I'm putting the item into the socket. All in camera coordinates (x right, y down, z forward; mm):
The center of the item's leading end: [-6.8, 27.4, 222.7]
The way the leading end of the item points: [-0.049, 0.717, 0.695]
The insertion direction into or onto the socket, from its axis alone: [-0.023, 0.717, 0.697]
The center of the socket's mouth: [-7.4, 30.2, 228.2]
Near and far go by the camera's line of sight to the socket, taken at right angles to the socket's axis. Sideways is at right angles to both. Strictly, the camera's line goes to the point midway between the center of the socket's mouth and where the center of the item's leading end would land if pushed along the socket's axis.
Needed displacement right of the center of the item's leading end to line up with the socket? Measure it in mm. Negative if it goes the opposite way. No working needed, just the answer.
-0.4

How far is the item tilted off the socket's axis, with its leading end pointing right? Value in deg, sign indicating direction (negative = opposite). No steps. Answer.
-1

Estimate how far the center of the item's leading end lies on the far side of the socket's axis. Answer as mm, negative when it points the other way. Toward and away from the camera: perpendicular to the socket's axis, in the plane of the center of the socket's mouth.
-2.0
